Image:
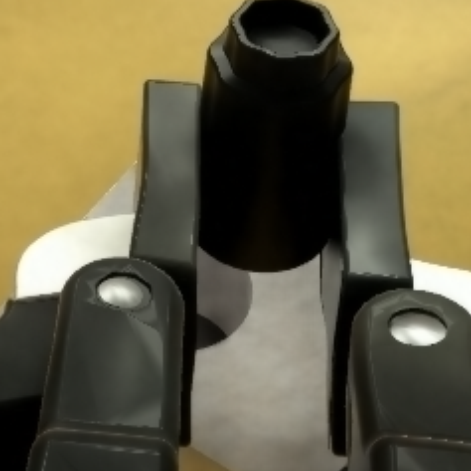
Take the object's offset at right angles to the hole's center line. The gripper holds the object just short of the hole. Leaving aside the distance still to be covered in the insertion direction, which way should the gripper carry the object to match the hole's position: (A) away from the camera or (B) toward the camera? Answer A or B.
A
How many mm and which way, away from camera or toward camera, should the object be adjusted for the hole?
4.3 mm away from the camera.
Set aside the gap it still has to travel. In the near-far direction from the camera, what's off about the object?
It's too near the camera.
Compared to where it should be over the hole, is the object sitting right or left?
right
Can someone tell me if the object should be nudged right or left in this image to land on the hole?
It should be nudged left.
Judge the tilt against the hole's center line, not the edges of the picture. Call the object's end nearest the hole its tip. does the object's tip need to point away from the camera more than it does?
yes
